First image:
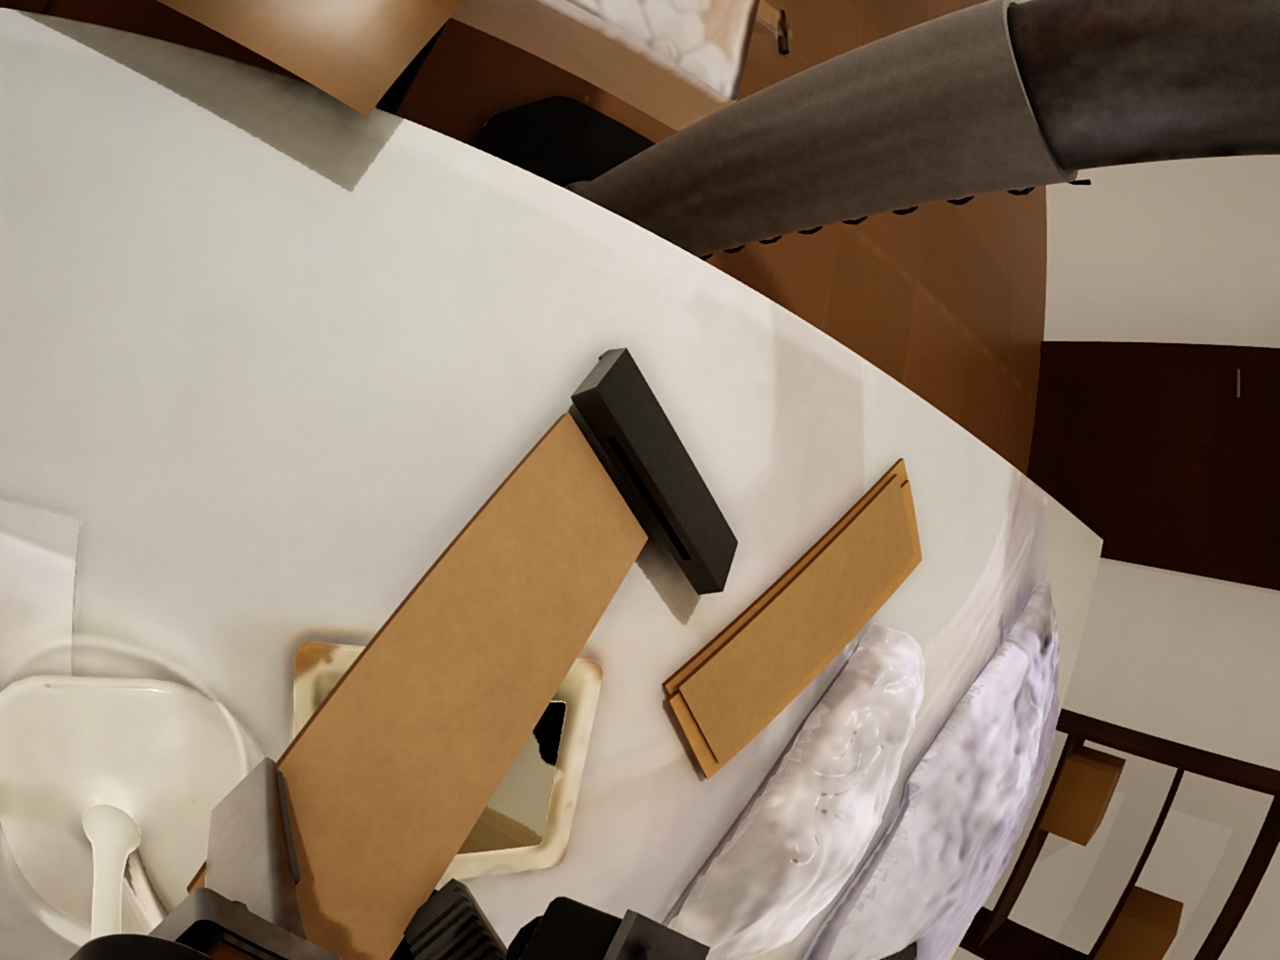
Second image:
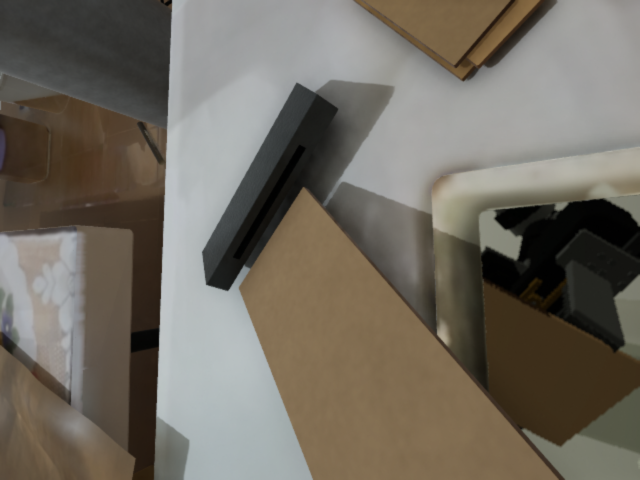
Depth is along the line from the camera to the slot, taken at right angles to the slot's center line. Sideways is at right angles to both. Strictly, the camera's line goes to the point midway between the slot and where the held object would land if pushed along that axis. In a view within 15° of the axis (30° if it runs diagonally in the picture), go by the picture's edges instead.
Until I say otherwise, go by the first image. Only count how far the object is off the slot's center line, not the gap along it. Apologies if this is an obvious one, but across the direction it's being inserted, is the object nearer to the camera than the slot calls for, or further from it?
nearer

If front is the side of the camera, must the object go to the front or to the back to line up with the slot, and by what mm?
To the back, 0.8 mm.

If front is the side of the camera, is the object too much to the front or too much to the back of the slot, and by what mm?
Too much to the front, 0.8 mm.

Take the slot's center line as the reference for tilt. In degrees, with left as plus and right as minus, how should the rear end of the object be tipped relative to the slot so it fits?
-4°

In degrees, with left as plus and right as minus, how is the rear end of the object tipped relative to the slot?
+4°

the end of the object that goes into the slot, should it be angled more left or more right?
left

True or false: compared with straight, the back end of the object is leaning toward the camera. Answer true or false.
false

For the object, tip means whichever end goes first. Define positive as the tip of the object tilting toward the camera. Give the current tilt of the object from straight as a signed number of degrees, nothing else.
5

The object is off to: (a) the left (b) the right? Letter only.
a

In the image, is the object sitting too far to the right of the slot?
No
